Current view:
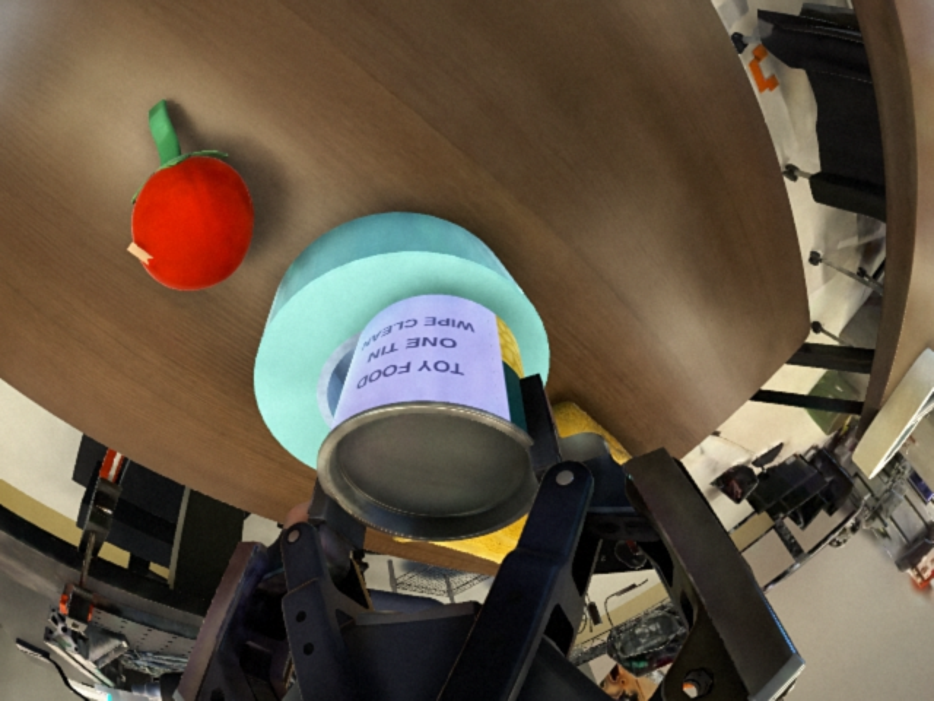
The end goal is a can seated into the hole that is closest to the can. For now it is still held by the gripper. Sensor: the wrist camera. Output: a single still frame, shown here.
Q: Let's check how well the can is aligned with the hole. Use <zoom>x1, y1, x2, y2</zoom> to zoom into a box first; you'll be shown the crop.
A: <zoom>170, 160, 660, 650</zoom>
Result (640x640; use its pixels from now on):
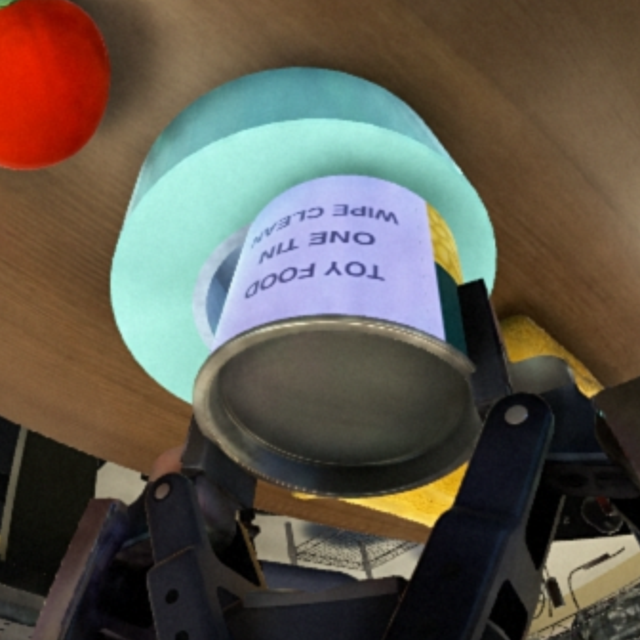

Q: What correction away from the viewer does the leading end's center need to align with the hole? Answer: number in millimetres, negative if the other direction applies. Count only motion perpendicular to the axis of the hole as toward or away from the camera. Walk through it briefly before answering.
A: Leading end at (350, 270), hole at (310, 308)
Gap along the axis ≈ 7.9 mm
Pushed straight in, it lands at (345, 254)
Its miss has a component of 44.0 px toward the viewer
Scale that way ≈ 2.43 px/mm
Offset = 44.0 / 2.43 = 18.1 mm
So: 18.1

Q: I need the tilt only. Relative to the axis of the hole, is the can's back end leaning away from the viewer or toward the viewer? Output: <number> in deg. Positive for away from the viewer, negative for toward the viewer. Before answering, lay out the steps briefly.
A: If it were straight, the can would be seen about 39° from end-on
It's seen about 38° from end-on
Its back end leans 39 - 38 = 1° toward the viewer, so its leading end points away from the viewer
So: -1

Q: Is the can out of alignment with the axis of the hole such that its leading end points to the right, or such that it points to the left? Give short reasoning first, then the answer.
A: Leading end at (350, 270)
50 mm back along its center line: (342, 407)
If it were straight, that would be at (390, 404)
The difference has a component of 47.4 px to the left
At about 4.42 px/mm, that's 47.4 / 4.42 = 10.7 mm
Its back end leans asin(10.7 / 50) = 12° that way, so its leading end points to the right
So: Right
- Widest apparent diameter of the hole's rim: 206 px
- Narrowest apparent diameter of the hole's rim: 154 px
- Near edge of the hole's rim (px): (287, 223)
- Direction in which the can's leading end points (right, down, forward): [-0.02, -0.58, 0.81]
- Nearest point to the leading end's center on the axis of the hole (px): (313, 324)
